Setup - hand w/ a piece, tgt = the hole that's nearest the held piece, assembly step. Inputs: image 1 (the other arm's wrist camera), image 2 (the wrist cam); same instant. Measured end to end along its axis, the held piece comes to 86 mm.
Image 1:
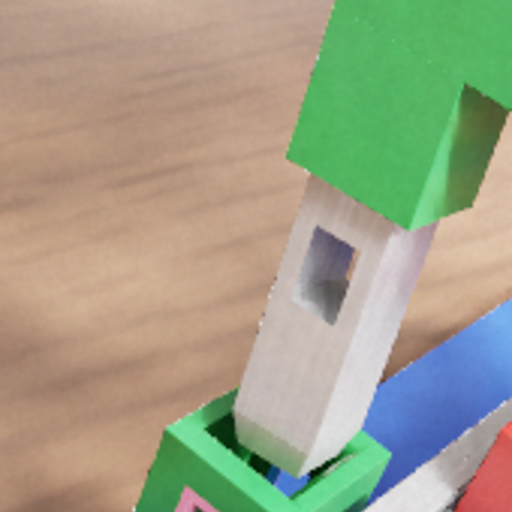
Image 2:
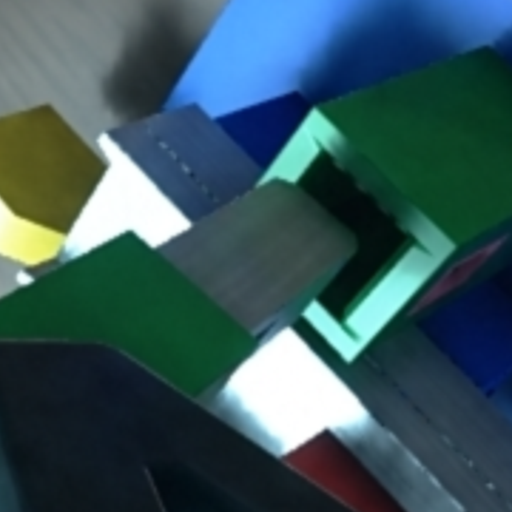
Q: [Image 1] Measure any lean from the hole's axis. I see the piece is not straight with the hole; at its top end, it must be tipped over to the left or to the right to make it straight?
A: It must be tipped to the right.
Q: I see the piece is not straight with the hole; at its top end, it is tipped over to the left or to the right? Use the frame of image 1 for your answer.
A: It is tipped to the left.
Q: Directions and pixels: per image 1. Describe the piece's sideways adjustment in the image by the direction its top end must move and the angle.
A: Right, 4.2°
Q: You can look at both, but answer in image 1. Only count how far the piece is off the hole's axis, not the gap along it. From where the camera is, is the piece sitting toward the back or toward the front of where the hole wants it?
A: front
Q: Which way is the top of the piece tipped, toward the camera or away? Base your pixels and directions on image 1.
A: away
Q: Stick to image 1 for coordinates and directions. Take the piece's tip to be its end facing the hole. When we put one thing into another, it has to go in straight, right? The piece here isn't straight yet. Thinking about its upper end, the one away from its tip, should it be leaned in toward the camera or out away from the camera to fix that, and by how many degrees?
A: In toward the camera, 10.4 degrees.
